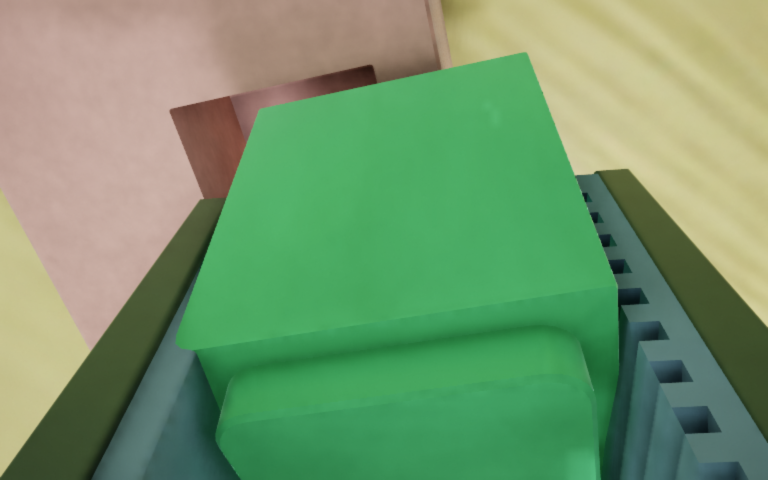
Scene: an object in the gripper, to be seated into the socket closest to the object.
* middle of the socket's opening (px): [298, 185]
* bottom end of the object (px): [416, 191]
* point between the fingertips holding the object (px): [417, 284]
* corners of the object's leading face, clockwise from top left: [258, 108], [527, 50], [549, 262], [332, 297]
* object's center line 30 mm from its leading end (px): [422, 371]
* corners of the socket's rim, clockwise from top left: [168, 109], [372, 63], [419, 256], [238, 285]
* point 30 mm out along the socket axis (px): [248, 284]
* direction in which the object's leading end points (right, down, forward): [0.02, -0.62, 0.78]
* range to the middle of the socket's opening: 10.5 cm
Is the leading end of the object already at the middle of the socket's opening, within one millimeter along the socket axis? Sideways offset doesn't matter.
no
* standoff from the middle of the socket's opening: 0.0172 m
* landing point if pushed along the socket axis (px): [420, 146]
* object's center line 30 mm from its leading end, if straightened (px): [402, 327]
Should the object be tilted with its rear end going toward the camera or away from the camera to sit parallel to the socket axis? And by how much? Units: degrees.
toward, 9 degrees
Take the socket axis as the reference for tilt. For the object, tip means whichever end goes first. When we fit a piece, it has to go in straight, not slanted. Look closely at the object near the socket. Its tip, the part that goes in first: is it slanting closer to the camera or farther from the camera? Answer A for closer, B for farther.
A
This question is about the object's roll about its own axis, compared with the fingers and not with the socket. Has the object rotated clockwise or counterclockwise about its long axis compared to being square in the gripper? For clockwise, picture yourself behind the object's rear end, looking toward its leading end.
counterclockwise
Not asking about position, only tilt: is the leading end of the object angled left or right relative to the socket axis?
left
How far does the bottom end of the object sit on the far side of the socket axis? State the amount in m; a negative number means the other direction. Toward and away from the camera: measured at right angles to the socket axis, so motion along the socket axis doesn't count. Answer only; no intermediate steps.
-0.0129
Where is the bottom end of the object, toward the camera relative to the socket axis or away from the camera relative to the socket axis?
toward
